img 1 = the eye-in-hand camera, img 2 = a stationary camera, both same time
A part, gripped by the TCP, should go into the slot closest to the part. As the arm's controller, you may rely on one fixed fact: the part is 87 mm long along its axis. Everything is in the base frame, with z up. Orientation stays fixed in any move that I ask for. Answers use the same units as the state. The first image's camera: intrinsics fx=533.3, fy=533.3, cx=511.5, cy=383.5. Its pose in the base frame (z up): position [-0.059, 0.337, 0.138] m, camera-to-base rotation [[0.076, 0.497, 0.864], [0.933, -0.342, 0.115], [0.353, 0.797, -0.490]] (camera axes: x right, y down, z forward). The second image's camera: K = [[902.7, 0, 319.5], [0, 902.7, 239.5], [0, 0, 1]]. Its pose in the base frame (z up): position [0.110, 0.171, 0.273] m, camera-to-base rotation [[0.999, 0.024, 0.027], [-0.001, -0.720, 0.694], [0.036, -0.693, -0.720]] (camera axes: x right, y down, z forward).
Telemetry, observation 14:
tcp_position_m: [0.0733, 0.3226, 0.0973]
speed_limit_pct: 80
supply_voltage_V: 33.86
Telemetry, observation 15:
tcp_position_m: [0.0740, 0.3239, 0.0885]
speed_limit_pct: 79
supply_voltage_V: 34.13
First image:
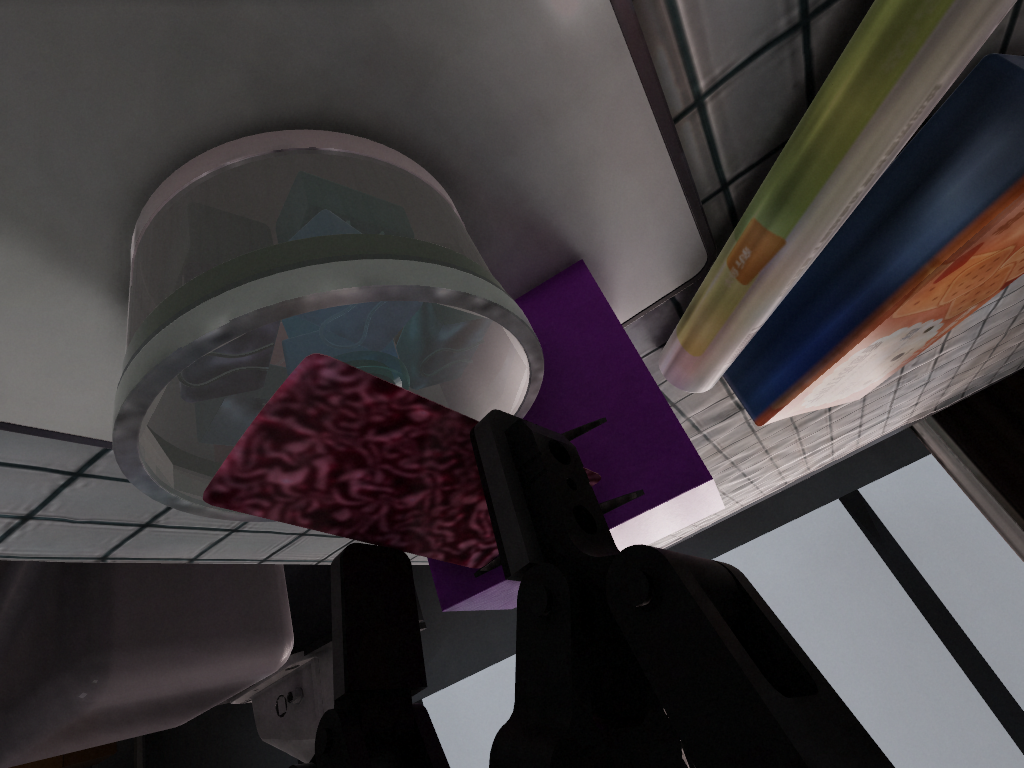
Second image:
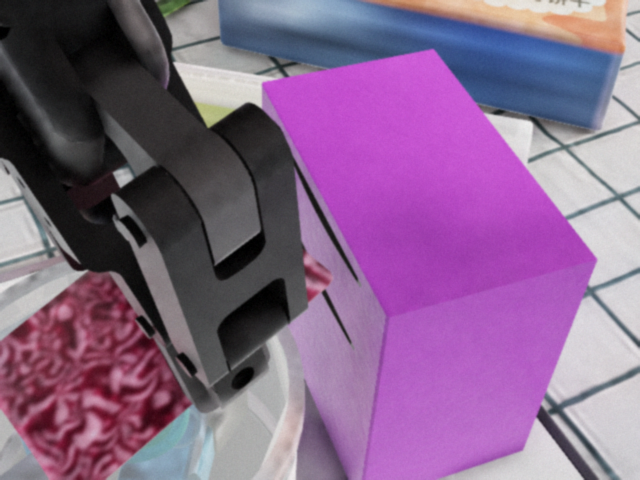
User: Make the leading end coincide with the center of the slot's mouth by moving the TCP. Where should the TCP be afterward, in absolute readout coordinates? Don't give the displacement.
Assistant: [0.0867, 0.3290, 0.0887]
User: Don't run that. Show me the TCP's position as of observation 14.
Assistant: [0.0733, 0.3226, 0.0973]
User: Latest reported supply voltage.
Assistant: 34.13 V
